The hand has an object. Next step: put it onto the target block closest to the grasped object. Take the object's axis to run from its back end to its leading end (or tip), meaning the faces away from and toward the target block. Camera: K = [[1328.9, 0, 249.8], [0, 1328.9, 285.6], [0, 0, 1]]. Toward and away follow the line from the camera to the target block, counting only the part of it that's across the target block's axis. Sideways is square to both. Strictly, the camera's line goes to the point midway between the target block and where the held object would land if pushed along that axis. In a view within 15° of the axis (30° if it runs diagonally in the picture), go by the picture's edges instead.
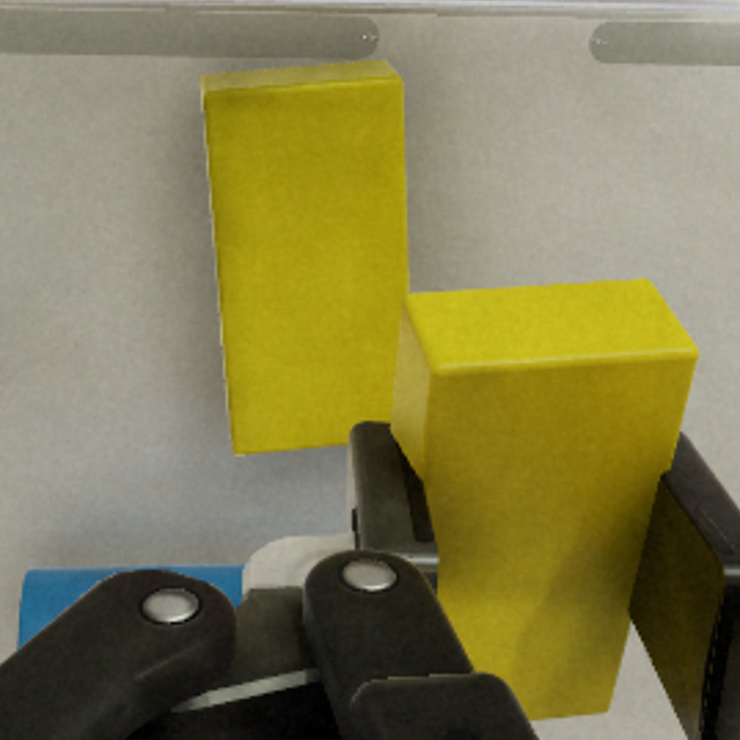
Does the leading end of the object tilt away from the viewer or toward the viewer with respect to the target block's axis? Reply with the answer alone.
Toward
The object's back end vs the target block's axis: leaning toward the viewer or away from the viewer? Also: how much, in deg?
14 deg away
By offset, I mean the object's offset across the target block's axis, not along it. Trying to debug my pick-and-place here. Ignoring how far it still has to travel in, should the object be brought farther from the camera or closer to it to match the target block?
Closer
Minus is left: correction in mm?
-11.6 mm
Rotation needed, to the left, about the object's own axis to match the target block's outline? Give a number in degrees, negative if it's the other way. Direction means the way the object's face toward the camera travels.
+3
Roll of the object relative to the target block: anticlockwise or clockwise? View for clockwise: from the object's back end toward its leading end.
Clockwise
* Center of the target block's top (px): [314, 276]
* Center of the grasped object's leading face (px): [496, 478]
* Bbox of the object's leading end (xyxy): [367, 273, 651, 650]
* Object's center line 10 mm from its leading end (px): [520, 534]
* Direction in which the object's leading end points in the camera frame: [-0.13, -0.55, 0.82]
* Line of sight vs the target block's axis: 21 deg
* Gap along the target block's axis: 44.5 mm
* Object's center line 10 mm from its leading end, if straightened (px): [517, 518]
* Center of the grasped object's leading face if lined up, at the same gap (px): [358, 397]
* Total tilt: 14 deg
